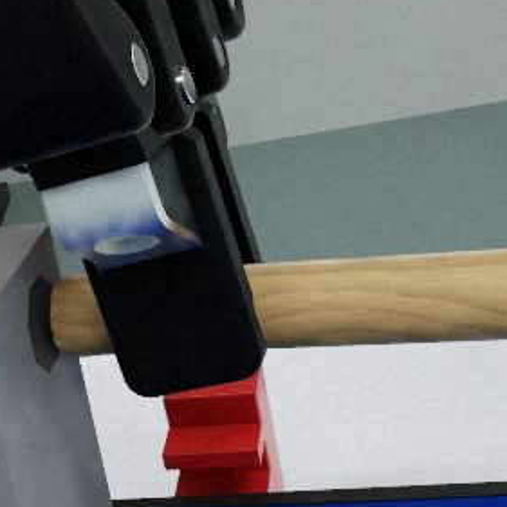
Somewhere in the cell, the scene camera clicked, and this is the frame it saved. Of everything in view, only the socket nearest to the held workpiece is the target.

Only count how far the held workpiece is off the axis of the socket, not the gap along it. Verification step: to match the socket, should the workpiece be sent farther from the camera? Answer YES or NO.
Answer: NO

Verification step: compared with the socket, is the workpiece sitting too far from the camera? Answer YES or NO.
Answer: YES

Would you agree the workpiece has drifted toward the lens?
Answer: No

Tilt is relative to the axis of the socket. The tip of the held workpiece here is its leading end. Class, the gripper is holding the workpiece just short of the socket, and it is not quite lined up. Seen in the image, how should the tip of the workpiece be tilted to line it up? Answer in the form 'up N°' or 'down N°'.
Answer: down 1.9°

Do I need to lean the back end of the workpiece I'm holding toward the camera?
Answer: No.

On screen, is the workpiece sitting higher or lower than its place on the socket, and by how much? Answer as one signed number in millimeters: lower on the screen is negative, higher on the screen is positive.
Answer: +1 mm

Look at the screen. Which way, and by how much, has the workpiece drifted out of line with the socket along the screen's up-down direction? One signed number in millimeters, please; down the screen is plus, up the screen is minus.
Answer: -1 mm
